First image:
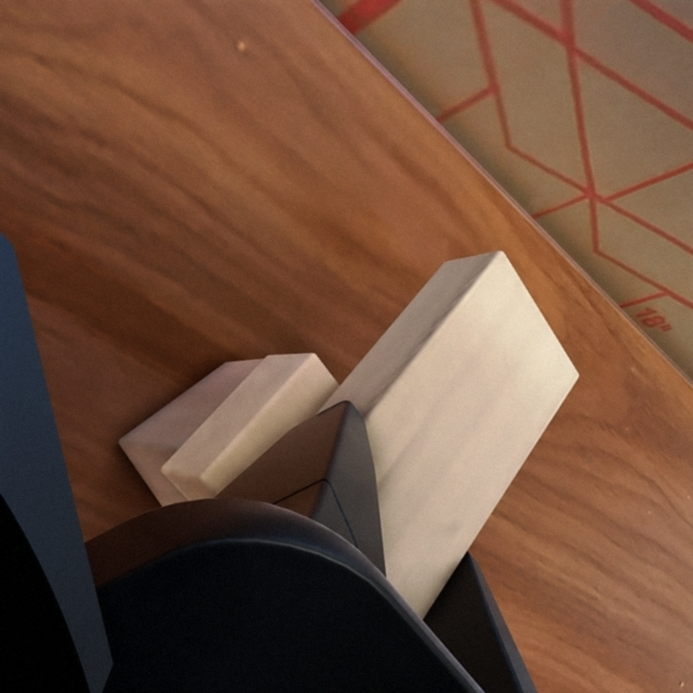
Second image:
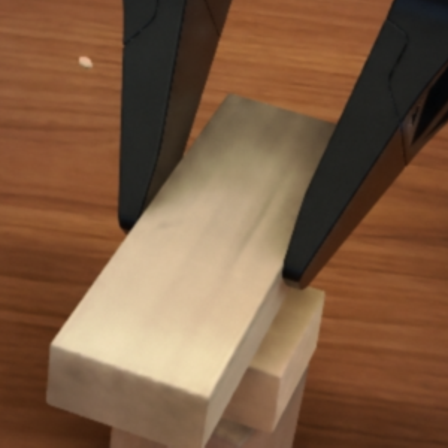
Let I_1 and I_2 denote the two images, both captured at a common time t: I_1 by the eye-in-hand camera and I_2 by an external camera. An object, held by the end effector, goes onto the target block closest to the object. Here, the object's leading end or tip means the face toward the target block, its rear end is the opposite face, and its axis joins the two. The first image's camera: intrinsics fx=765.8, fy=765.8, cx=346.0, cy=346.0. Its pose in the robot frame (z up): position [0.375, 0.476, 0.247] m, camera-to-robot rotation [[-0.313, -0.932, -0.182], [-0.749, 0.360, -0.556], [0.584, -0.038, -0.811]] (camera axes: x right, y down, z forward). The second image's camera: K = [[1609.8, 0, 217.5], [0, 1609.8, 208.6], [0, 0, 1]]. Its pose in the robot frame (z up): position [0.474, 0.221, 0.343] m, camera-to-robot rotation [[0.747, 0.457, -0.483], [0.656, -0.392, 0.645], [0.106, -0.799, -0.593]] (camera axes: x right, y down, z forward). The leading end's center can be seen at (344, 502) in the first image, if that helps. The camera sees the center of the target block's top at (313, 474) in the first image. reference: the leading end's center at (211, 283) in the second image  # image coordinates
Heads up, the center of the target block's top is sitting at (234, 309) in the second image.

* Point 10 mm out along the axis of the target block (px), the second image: (240, 269)
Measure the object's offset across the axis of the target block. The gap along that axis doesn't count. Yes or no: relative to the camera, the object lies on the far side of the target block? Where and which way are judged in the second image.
Yes
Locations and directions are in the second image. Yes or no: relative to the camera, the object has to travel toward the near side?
Yes
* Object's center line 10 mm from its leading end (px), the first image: (383, 510)
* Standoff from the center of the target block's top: 4.0 mm
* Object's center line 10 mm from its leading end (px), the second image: (216, 243)
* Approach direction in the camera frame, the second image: [-0.11, 0.80, 0.59]
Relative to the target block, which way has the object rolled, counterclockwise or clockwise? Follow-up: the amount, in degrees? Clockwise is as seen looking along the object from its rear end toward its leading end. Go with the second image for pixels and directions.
Counterclockwise, 1 degree
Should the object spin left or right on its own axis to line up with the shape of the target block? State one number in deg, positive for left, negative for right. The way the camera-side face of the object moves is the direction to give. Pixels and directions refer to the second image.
+1
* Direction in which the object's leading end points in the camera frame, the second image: [-0.11, 0.79, 0.60]
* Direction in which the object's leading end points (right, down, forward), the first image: [-0.59, 0.04, 0.81]
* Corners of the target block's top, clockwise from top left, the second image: (192, 246), (329, 290), (281, 378), (135, 329)
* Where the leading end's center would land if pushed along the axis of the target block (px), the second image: (209, 299)
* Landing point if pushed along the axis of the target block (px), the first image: (330, 499)
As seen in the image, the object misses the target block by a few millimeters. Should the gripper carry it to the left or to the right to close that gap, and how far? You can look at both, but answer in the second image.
To the right, 5.2 mm
